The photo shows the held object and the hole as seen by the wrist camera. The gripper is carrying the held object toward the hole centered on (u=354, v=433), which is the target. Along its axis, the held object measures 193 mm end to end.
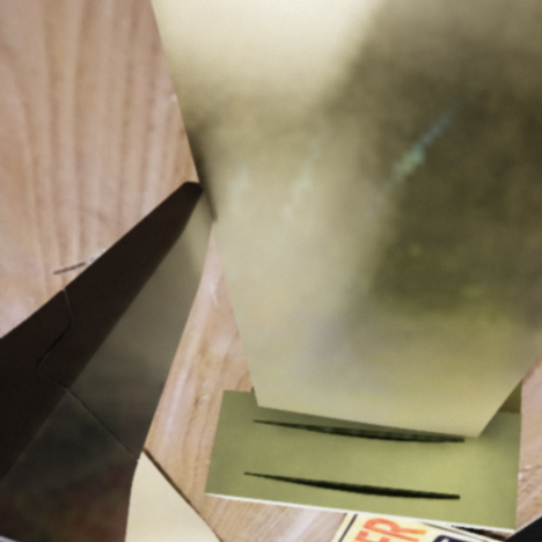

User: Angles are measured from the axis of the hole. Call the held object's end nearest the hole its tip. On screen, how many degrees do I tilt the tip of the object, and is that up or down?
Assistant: 6°, up

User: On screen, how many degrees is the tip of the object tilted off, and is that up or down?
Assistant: 6°, down

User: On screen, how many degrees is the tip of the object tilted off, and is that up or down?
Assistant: 6°, down

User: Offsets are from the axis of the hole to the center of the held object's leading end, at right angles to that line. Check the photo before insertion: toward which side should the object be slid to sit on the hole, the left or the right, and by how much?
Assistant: The left, 7.2 mm

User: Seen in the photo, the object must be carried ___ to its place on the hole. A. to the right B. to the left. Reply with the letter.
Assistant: B

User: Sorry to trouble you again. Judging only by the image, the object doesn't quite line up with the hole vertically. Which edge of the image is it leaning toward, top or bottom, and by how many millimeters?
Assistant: Top, 1.8 mm

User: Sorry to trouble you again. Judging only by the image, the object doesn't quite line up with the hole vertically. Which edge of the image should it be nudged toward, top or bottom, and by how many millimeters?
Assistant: Bottom, 1.8 mm

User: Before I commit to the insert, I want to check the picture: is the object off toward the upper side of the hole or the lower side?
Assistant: It's off toward the upper side in the picture.

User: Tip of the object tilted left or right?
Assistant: Left

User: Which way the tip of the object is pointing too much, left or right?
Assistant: It points too much to the left.

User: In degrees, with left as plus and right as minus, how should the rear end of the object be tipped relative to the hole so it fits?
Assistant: +15°
